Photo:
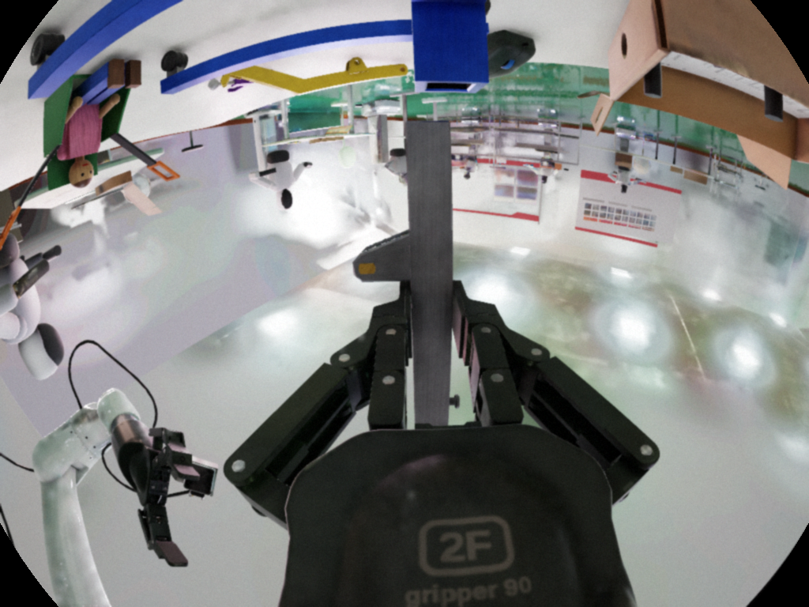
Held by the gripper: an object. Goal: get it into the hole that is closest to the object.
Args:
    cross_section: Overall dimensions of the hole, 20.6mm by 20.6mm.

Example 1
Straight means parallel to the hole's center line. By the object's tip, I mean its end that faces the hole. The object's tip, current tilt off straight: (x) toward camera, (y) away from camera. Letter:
y
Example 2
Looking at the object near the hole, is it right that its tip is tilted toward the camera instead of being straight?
No
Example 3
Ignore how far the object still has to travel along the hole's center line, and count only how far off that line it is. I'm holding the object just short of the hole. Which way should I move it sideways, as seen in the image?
Right.
